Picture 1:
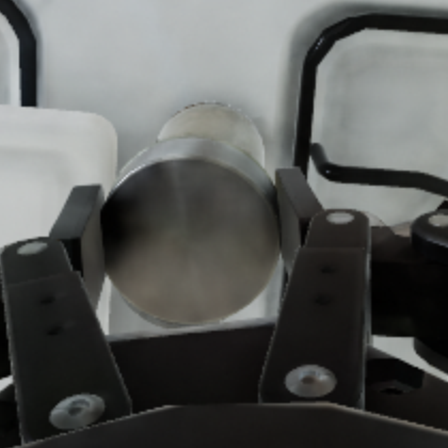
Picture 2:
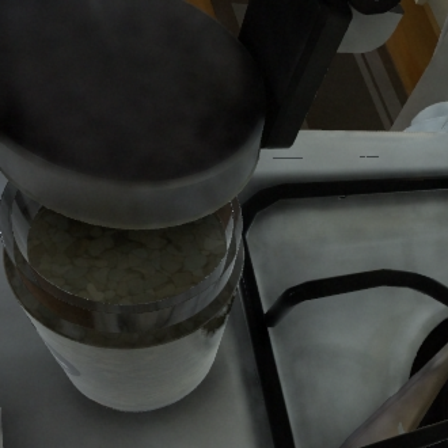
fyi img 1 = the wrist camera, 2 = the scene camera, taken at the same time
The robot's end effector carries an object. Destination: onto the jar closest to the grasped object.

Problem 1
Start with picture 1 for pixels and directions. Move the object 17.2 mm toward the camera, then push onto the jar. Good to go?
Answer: Not yet. That move goes the wrong way. Move the object 17.2 mm away from the camera. Then push it straight on.
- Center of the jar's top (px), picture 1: [182, 268]
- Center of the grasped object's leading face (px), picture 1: [194, 217]
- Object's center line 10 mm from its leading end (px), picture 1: [190, 235]
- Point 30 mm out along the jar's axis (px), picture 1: [165, 337]
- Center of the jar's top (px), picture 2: [132, 214]
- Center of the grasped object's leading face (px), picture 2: [135, 125]
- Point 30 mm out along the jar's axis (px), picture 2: [121, 108]
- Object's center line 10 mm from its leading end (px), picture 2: [131, 89]
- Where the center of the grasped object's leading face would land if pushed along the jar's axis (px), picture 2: [135, 137]
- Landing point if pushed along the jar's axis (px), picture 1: [196, 211]
